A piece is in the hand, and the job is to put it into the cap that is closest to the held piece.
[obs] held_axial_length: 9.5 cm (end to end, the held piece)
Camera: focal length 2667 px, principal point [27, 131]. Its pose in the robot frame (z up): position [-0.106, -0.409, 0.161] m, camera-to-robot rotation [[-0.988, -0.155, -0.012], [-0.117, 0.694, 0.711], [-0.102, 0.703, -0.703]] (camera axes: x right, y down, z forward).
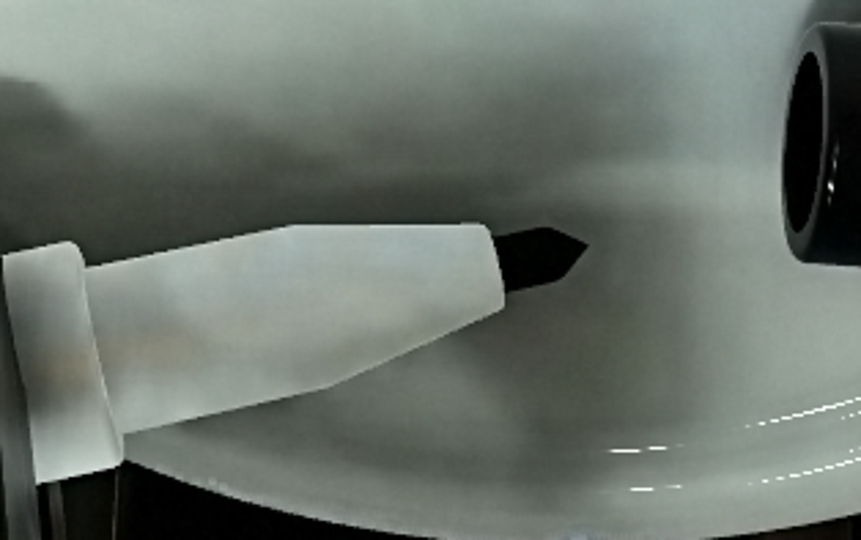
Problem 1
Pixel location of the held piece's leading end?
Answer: [589, 245]

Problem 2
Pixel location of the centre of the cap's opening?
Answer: [803, 142]

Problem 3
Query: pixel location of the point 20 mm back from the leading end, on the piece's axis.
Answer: [124, 347]

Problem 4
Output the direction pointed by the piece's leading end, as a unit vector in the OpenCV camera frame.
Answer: [0.97, -0.22, -0.06]

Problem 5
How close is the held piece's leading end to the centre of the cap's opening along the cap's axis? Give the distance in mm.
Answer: 8.0 mm

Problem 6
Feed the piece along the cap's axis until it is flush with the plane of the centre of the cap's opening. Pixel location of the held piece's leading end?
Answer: [782, 258]

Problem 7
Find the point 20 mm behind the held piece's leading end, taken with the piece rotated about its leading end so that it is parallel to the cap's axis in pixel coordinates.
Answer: [114, 212]

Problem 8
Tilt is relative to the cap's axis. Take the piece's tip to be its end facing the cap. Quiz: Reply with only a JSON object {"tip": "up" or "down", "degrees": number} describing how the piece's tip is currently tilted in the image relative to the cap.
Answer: {"tip": "up", "degrees": 16}

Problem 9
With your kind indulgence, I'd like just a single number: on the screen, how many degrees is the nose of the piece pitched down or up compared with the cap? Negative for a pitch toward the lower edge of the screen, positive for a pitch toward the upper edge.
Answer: +16°

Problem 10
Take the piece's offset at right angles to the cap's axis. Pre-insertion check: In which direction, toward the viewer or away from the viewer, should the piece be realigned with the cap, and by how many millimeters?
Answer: Toward the viewer, 2.8 mm

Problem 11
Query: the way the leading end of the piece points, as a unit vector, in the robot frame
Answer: [-0.93, -0.31, -0.21]

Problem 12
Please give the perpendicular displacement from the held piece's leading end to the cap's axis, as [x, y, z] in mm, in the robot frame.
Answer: [0.7, -5.4, -1.5]

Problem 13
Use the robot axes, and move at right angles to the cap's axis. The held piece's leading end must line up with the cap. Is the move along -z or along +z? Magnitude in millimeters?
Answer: -z, 1.5 mm

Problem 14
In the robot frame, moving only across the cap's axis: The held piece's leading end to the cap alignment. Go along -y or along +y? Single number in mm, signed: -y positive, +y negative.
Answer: 5.4

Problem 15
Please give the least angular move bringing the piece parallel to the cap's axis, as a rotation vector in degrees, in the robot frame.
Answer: [-2, 13, -11]

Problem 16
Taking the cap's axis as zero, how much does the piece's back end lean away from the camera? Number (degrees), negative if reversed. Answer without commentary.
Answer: -1

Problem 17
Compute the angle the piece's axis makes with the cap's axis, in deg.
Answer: 17°
